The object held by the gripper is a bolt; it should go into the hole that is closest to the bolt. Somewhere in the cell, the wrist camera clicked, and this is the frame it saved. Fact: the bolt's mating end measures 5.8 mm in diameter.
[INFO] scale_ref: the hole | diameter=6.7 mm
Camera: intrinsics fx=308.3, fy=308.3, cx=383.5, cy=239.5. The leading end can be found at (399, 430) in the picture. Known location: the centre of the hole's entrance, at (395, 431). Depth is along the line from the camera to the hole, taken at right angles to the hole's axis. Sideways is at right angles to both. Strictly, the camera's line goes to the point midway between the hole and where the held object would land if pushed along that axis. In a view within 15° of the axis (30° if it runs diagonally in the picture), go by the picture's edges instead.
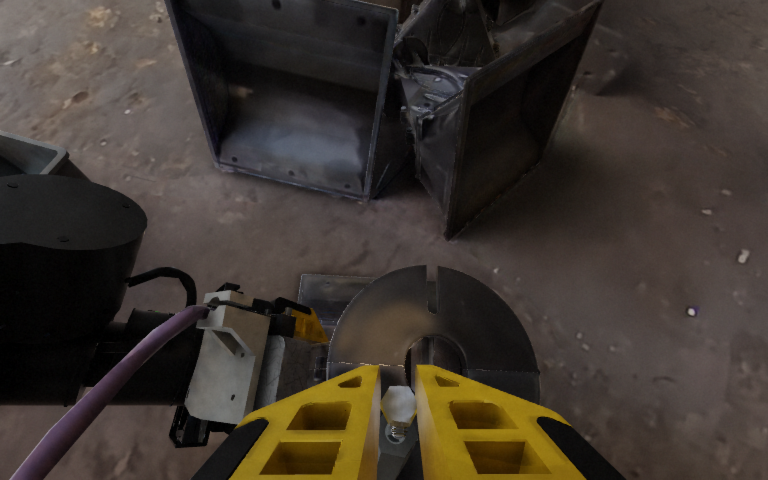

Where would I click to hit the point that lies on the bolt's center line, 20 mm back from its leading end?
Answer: (399, 408)

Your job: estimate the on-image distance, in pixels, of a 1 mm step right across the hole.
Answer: 2.9

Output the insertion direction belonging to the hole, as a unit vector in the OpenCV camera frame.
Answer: [-0.09, 0.75, 0.66]

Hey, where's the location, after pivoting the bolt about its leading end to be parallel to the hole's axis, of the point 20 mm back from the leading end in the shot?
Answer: (407, 407)

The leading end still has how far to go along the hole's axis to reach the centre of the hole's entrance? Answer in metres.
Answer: 0.0082 m

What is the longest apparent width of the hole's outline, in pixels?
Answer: 21 px

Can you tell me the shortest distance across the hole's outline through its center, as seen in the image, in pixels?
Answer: 18 px

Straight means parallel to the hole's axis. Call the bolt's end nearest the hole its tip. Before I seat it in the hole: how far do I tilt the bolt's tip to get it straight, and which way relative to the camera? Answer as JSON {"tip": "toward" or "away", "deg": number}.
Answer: {"tip": "toward", "deg": 3.3}

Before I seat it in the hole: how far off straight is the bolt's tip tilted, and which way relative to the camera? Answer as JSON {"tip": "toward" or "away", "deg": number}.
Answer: {"tip": "away", "deg": 3.3}

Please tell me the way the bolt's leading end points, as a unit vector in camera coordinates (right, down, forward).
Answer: [0.03, 0.74, 0.67]

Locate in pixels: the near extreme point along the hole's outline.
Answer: (392, 441)

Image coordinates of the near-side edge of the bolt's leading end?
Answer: (395, 439)

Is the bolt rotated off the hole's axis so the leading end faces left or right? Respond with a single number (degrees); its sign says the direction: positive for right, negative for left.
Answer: 5.9

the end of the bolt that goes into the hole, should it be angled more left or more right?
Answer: left

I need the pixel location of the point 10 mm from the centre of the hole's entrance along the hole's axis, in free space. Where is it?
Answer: (399, 421)

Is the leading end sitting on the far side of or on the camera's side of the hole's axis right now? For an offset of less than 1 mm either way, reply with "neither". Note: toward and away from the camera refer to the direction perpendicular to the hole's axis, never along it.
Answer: camera's side

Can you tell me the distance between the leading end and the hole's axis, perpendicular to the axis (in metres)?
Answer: 0.0019 m
